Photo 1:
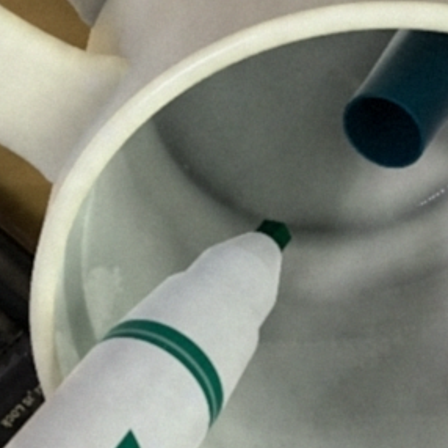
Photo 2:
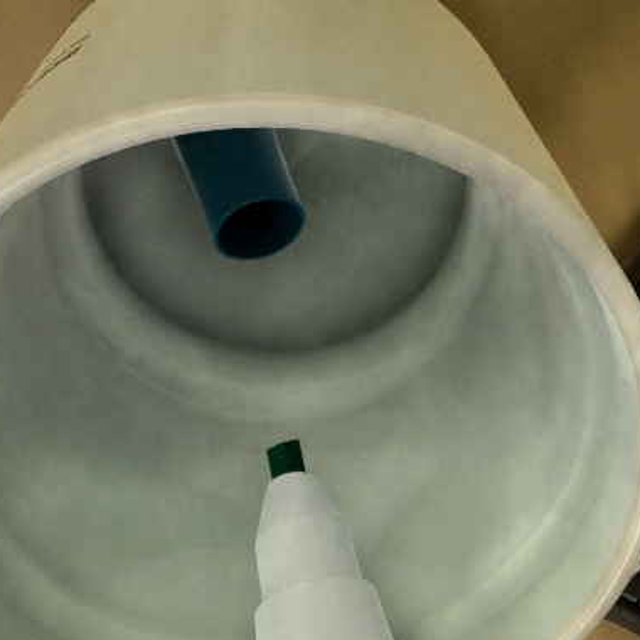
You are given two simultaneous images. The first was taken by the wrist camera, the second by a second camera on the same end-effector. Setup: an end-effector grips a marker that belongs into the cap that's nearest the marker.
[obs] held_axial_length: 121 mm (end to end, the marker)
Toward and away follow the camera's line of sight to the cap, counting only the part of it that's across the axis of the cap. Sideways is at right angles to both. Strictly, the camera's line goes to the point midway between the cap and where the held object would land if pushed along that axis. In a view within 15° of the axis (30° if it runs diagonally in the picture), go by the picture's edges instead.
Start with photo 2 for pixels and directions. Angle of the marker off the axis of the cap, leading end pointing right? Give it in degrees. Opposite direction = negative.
6.7

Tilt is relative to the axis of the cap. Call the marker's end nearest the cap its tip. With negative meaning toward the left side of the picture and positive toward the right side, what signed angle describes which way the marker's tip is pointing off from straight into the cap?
+6.7°
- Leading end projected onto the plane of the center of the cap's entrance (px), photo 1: [378, 94]
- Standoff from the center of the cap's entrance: 34.6 mm
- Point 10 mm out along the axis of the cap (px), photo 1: [356, 167]
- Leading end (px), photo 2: [284, 438]
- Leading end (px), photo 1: [276, 225]
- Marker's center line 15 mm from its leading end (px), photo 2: [305, 536]
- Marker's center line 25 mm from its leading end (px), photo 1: [199, 321]
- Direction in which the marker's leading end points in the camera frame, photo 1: [0.47, -0.54, 0.70]
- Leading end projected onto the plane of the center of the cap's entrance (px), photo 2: [215, 245]
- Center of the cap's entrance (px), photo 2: [259, 229]
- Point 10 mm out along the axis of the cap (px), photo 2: [279, 280]

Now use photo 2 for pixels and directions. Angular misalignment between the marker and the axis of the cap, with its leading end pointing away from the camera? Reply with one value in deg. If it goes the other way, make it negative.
4.2

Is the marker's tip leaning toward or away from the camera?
It's leaning away from the camera.
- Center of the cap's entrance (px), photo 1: [383, 131]
